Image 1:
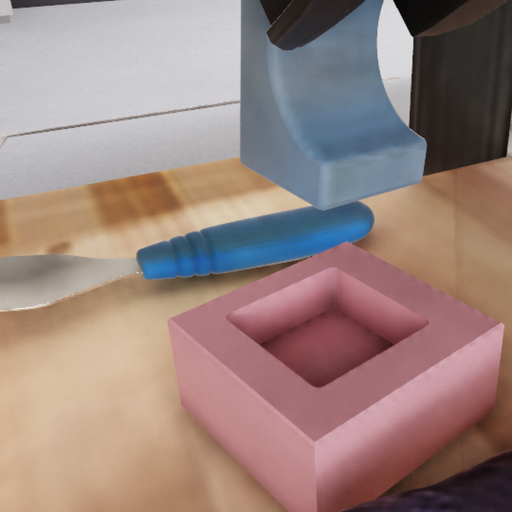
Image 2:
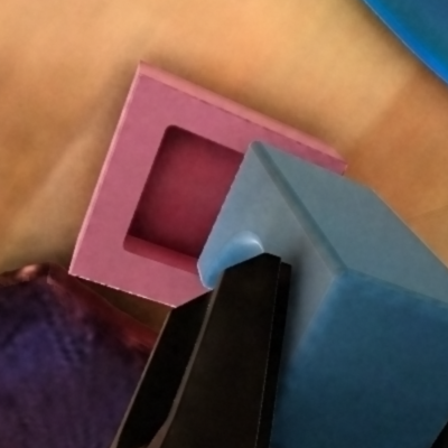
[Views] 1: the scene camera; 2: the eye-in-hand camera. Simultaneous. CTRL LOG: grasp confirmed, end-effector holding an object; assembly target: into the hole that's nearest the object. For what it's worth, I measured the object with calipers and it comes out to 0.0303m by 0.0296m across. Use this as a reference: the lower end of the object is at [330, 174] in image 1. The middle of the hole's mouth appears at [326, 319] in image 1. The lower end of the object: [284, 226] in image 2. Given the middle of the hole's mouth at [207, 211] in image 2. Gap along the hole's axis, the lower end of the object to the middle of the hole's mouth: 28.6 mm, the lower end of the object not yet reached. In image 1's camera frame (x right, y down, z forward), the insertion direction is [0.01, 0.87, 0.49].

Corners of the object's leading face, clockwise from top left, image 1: [237, 165], [337, 143], [424, 184], [321, 214]
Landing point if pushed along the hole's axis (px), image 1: [332, 283]
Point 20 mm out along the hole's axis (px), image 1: [324, 241]
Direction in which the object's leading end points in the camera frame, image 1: [-0.08, 0.88, 0.46]
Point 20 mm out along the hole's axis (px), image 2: [214, 239]
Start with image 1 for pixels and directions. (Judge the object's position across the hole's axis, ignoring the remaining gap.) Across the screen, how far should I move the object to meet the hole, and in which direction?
1.7 mm to the left
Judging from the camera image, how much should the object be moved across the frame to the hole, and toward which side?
1.7 mm toward the left
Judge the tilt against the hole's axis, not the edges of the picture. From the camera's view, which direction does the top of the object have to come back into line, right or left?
Left
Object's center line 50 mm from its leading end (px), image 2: [357, 351]
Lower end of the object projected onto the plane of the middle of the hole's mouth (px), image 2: [265, 189]
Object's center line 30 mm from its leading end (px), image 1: [340, 37]
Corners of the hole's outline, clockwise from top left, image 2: [168, 122], [294, 174], [242, 290], [120, 249]
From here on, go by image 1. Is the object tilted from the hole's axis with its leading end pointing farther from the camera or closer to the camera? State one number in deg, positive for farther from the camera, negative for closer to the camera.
-1
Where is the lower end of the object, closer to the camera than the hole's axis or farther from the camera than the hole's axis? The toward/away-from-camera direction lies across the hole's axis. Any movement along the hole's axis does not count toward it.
Farther
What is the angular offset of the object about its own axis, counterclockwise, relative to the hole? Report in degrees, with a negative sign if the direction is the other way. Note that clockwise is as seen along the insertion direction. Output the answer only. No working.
-1
